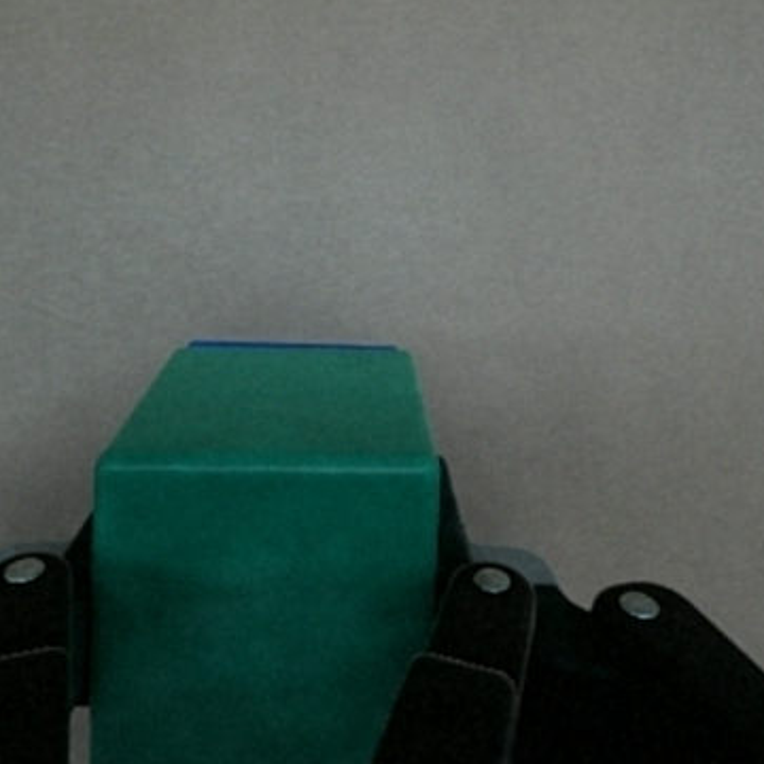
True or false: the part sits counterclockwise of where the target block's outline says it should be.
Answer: True.

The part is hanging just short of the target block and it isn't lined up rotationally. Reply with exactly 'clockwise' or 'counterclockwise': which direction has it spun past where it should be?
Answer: counterclockwise

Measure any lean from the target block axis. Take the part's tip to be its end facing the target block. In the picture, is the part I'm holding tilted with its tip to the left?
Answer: No

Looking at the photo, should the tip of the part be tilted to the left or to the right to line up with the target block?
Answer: To the left.

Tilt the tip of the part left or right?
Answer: Left

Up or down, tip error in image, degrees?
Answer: Up 19°

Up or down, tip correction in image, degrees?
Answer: Down 19°
